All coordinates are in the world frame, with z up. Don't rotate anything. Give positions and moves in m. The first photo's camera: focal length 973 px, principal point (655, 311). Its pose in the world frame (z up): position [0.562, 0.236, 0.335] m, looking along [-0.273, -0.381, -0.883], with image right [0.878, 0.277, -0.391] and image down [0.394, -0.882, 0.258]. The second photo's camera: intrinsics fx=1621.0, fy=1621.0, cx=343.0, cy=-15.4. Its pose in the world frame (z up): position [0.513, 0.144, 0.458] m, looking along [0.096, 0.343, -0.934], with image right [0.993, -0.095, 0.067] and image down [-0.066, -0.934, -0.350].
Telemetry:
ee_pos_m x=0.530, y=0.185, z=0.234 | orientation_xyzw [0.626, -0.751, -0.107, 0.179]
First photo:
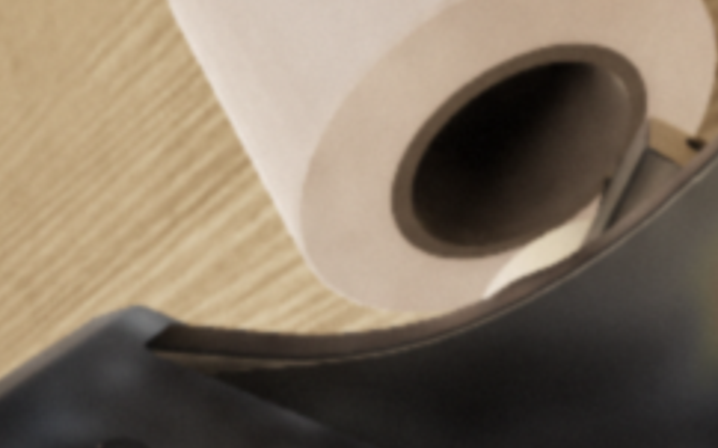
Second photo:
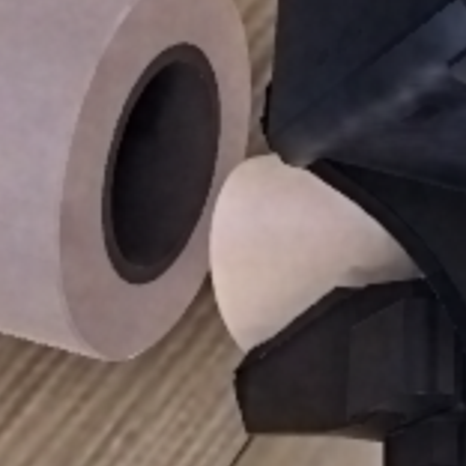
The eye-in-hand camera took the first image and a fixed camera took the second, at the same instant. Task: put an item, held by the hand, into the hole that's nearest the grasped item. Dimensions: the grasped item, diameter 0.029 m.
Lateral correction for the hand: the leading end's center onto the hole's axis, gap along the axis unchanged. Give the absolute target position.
x=0.532, y=0.194, z=0.238

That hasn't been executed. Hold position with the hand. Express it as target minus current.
x=0.000, y=0.000, z=0.000
